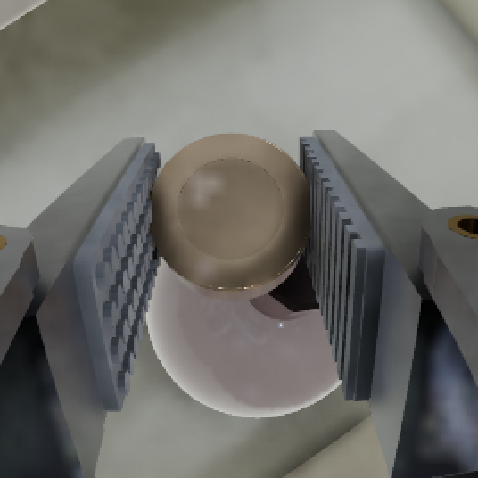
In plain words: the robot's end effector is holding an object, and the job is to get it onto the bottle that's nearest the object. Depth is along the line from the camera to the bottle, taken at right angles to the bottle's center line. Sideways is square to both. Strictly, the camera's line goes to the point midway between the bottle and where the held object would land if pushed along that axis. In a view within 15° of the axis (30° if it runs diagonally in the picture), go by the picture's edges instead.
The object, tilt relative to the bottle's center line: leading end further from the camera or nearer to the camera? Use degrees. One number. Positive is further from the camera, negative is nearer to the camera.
3
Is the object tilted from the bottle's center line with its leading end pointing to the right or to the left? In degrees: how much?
right, 4 deg
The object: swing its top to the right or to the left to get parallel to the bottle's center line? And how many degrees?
right, 4 deg
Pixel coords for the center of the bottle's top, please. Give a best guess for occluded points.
[305, 256]
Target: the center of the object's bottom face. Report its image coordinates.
[232, 228]
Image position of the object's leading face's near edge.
[194, 291]
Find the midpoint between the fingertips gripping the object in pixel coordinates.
[230, 193]
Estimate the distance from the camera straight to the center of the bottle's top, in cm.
11.2 cm
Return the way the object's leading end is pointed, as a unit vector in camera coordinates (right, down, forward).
[-0.04, 0.23, 0.97]
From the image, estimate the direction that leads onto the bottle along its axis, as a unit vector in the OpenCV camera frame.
[-0.13, 0.24, 0.96]
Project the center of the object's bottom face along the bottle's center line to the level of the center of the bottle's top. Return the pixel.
[230, 234]
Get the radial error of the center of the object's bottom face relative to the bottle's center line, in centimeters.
1.62 cm
